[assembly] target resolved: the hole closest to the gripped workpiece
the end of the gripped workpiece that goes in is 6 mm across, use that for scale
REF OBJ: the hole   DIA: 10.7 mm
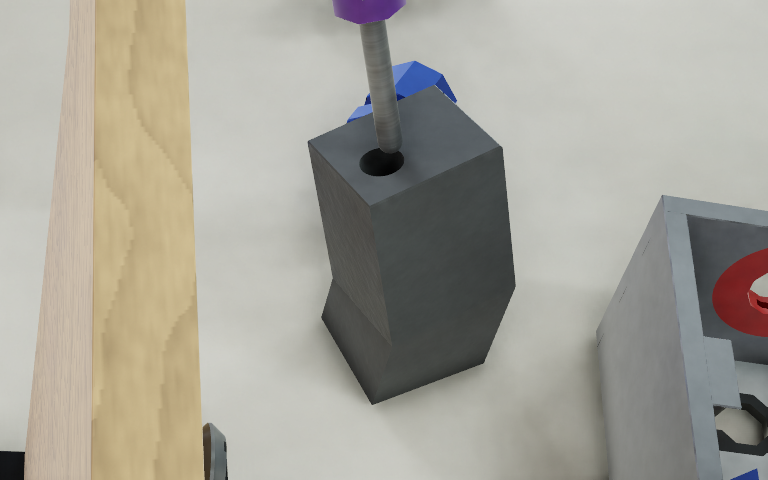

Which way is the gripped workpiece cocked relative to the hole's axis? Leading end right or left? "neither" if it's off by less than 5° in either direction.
neither
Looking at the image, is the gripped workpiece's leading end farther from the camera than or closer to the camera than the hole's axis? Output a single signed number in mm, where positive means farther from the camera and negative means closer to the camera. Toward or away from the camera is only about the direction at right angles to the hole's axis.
2.4
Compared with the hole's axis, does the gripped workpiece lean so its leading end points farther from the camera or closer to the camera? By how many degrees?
0°
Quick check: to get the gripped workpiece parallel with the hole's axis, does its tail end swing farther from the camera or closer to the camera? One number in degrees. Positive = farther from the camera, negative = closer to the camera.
0
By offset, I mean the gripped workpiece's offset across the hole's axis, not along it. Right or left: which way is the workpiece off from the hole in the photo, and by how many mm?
Right, 2.7 mm
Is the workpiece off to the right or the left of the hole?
It's off to the right.
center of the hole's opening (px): (381, 161)
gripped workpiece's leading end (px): (391, 150)
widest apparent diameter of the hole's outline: 46 px
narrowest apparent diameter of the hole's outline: 28 px
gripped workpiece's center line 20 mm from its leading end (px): (381, 82)
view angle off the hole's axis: 51°
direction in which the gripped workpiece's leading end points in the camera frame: [0.12, 0.75, 0.65]
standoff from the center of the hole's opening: 1.0 mm
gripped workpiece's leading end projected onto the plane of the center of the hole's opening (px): (392, 153)
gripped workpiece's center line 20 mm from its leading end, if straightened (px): (381, 82)
